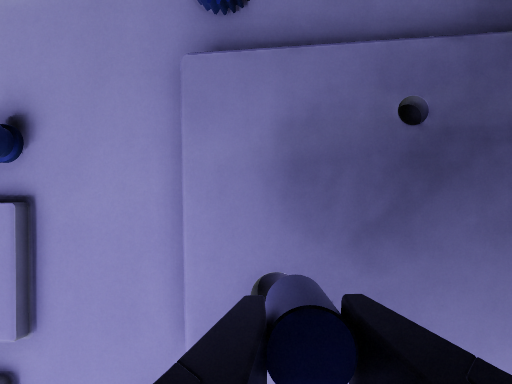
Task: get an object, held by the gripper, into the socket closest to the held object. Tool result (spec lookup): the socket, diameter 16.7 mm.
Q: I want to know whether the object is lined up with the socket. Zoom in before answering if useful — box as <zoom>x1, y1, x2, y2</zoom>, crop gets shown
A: <zoom>210, 174, 420, 384</zoom>
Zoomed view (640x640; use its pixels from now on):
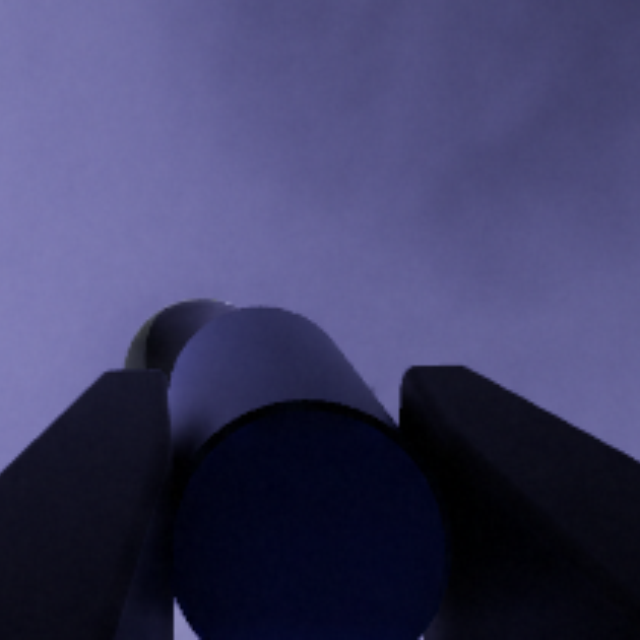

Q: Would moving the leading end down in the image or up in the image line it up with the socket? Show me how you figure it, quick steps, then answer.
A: Leading end at [261, 398], socket at [202, 380]
Gap along the axis ≈ 28.4 mm
Pushed straight in, it lands at [284, 346]
Its miss has a component of 36.1 px up in the image
Scale that way ≈ 9.59 px/mm
Offset = 36.1 / 9.59 = 3.8 mm
Final answer: Down

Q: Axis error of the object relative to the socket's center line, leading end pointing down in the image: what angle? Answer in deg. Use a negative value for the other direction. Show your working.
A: Leading end at [261, 398]
30 mm back along its center line: [285, 472]
If it were straight, that would be at [223, 483]
The difference has a component of 12.3 px up in the image
At about 14.8 px/mm, that's 12.3 / 14.8 = 0.8 mm
Its rear end leans asin(0.8 / 30) = 2° that way, so its leading end points down in the image
Final answer: +2

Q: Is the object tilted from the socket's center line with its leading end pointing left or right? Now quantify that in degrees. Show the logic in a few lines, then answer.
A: Leading end at [261, 398]
30 mm back along its center line: [285, 472]
If it were straight, that would be at [223, 483]
The difference has a component of 62.1 px right
At about 14.71 px/mm, that's 62.1 / 14.71 = 4.2 mm
Its rear end leans asin(4.2 / 30) = 8° that way, so its leading end points left
Final answer: 8° left
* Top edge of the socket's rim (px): [202, 299]
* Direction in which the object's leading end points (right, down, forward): [0.02, 0.05, 1.00]
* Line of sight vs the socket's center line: 12°
